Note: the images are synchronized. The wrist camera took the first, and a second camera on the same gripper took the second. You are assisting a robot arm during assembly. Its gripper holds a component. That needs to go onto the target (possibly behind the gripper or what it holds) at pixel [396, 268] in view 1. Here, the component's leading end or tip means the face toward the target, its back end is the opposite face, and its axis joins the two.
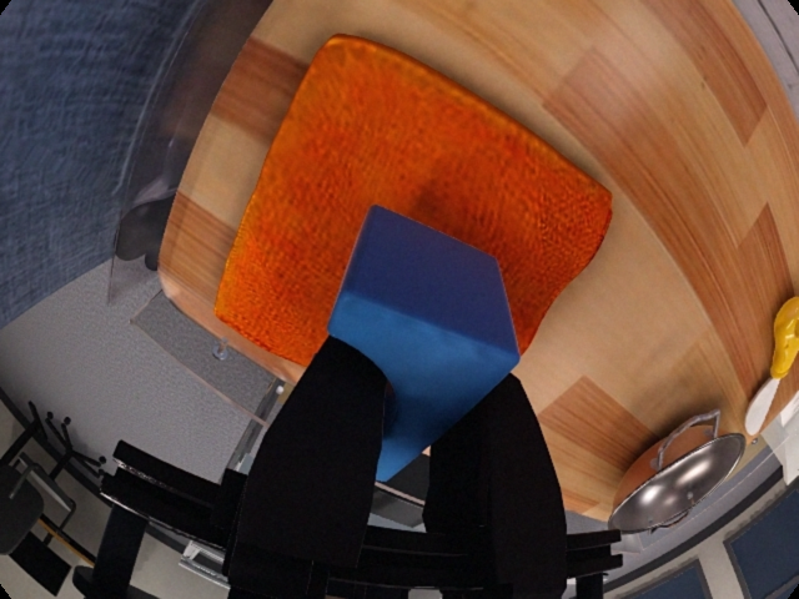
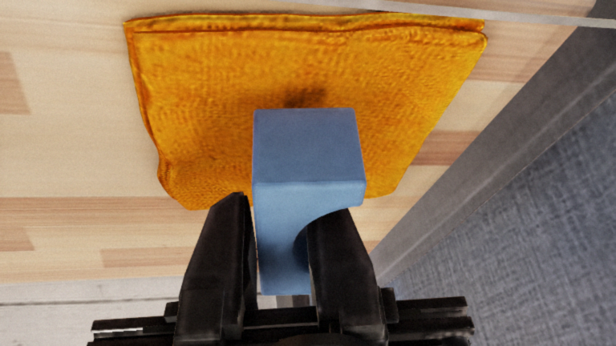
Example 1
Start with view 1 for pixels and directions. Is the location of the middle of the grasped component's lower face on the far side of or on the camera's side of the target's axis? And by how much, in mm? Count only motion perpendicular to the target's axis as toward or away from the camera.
Far side, 9 mm
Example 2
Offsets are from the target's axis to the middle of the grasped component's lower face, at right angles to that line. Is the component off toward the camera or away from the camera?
away from the camera
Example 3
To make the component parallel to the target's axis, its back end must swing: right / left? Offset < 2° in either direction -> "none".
Left
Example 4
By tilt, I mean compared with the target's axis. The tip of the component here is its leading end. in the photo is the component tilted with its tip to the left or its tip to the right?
left
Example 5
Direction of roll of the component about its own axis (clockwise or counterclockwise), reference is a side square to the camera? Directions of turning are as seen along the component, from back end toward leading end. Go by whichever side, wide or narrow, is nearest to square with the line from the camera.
Clockwise
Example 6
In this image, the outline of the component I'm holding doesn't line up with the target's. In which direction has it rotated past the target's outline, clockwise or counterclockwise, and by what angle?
Counterclockwise, 4°.
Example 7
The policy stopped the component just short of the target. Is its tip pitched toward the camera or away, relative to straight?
Its tip is pitched toward the camera.
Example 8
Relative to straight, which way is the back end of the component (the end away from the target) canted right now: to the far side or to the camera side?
Far side
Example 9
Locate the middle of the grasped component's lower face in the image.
(386, 322)
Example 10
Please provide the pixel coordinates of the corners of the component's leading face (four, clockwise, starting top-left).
(371, 200), (500, 257), (395, 397), (306, 367)
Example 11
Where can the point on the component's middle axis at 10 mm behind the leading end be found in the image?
(381, 351)
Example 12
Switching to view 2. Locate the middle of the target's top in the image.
(301, 142)
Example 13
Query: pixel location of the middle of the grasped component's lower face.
(302, 172)
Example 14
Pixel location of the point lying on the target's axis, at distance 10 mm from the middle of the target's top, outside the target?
(305, 165)
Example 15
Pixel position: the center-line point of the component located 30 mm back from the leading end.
(306, 249)
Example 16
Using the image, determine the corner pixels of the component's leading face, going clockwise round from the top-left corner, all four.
(253, 106), (357, 105), (339, 222), (259, 224)
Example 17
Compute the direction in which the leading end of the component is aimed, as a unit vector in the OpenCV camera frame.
[-0.05, -0.76, 0.65]
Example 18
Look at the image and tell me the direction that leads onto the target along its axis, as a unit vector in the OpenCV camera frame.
[-0.13, -0.87, 0.48]
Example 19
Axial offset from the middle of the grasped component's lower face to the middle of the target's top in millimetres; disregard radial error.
17 mm
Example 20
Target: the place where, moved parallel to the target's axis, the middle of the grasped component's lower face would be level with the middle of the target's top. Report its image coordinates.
(296, 129)
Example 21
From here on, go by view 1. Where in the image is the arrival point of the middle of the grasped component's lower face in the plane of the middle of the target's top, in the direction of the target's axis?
(392, 294)
